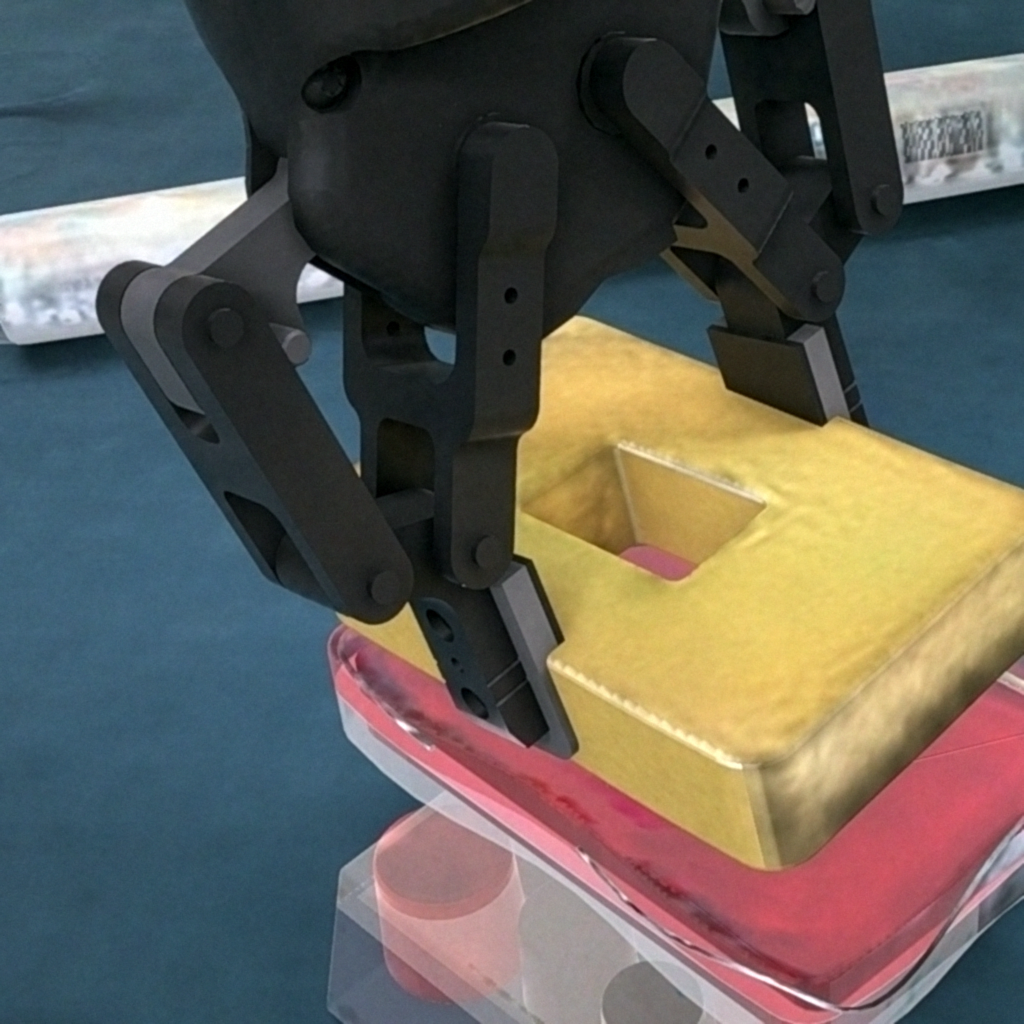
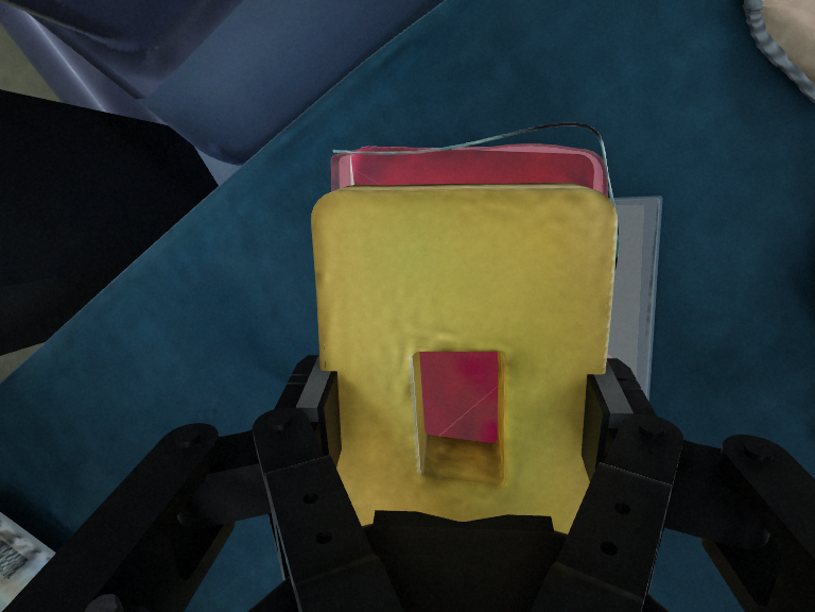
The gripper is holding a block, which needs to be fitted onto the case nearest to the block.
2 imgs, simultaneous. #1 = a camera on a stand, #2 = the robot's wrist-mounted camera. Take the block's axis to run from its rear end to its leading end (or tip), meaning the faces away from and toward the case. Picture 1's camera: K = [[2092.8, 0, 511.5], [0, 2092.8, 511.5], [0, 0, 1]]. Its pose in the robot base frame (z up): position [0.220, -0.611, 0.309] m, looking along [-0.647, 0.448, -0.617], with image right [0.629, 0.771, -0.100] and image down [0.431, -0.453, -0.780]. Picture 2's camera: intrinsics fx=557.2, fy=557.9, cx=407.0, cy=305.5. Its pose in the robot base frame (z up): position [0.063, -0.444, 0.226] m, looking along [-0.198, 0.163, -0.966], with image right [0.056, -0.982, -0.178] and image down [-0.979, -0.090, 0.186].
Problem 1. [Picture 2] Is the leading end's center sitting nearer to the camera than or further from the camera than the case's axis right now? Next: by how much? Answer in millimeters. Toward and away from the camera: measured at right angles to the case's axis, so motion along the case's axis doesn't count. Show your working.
Picture 2: leading end at [458, 378], case at [462, 351]
Picture 1: leading end at [673, 614], case at [698, 672]
Let g be the gap along the axis, d the offset away from picture 2's camera, and s the offset to the right in picture 2
s ≈ 1.3 mm
In picture 2 it looks 7.9 mm out along the axis: 0.28 g + 0.96 d - 0.01 s = 7.9
In picture 1 it looks 10.4 mm out along the axis: 0.73 g + 0.59 d - 0.33 s = 10.4
Solving: g = 10.7 mm, d = 5.1 mm
Answer: Further, 5.1 mm
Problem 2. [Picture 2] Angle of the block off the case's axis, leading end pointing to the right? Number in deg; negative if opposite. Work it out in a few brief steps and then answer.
Leading end at [458, 378]
20 mm back along its center line: [459, 408]
If it were straight, that would be at [452, 402]
The difference has a component of 8.9 px to the right
At about 3.82 px/mm, that's 8.9 / 3.82 = 2.3 mm
Its rear end leans asin(2.3 / 20) = 7° that way, so its leading end points to the left
Answer: -7
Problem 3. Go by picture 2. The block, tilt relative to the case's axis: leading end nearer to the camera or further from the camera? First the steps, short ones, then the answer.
If it were straight, the block would be seen about 19° from end-on
It's seen about 23° from end-on
Its rear end leans 23 - 19 = 4° further from the camera, so its leading end points nearer to the camera
Answer: Nearer
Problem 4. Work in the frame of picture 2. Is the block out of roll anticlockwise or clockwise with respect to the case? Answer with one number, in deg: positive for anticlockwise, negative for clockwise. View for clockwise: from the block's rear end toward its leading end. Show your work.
Across its leading end, its midline runs from [339, 376] to [582, 380]
Matched to the case, that would run from [339, 377] to [582, 379]
So it's rolled about 0°
Answer: 0
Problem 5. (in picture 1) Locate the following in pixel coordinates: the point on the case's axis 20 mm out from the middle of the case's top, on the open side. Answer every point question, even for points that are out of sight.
[692, 586]
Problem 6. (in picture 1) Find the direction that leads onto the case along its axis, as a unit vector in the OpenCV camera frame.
[0.10, 0.78, 0.62]
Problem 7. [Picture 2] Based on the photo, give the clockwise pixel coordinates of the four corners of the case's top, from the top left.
[327, 147], [612, 138], [590, 546], [341, 522]
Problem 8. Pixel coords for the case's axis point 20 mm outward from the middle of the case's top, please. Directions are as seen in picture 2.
[456, 370]
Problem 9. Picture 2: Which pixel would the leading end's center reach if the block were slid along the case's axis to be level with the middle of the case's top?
[461, 368]
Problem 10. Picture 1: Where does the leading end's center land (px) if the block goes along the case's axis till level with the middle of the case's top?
[676, 658]
